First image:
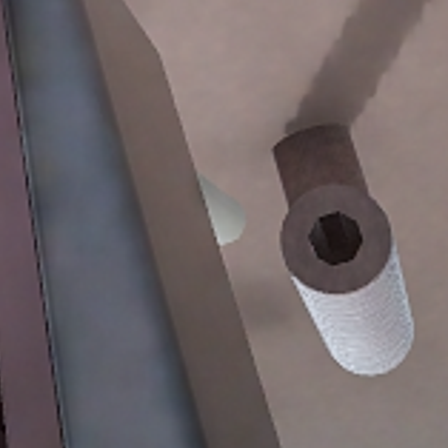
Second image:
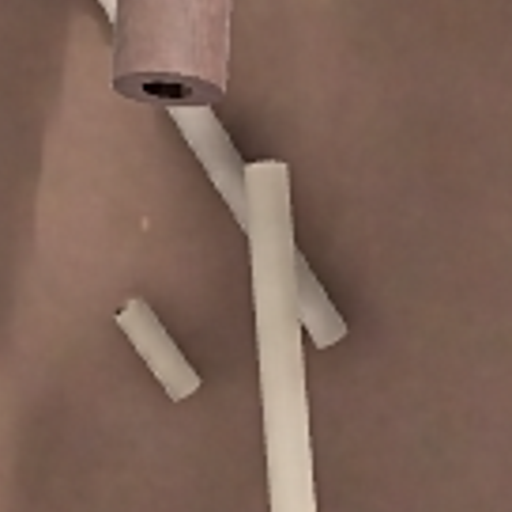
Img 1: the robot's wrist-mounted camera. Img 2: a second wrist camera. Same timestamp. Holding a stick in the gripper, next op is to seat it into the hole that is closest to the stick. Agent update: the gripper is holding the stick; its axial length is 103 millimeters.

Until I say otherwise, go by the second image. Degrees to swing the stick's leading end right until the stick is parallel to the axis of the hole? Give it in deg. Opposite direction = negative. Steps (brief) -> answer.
Leading end at (265,167)
30 mm back along its center line: (289,466)
If it were straight, that would be at (250,467)
The difference has a component of 39.1 px right
At about 10.28 px/mm, that's 39.1 / 10.28 = 3.8 mm
Its back end leans asin(3.8 / 30) = 7° that way, so its leading end points left
Final answer: 7
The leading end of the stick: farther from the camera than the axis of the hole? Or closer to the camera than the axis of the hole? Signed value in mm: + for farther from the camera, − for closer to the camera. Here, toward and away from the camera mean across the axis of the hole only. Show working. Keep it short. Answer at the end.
The second image: leading end at (265,167), hole at (168,90)
The first image: leading end at (223,220), hole at (335,238)
Let g be the gap along the axis, d the offset away from the second image's camera, and s the offset to the right in the second image
s ≈ 9.9 mm
In the second image it looks 6.6 mm out along the axis: 0.95 g + 0.3 d - 0.01 s = 6.6
In the first image it looks 5.1 mm out along the axis: 0.22 g + 0.97 d + 0.11 s = 5.1
Solving: g = 6.2 mm, d = 2.7 mm
Final answer: 2.7
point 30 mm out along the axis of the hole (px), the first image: (308,162)
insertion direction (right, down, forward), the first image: [0.16, 0.38, 0.91]
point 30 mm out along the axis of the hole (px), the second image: (150,395)
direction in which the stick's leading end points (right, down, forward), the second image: [-0.09, -0.99, 0.11]
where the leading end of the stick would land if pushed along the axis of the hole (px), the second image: (268,107)
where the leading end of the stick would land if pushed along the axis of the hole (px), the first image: (232,234)
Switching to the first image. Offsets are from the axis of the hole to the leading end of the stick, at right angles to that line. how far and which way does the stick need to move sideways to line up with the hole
10.2 mm right
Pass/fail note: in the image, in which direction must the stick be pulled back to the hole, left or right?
Right
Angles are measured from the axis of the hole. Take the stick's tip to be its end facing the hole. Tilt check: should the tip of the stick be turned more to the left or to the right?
left
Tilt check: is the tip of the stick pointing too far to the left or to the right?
right
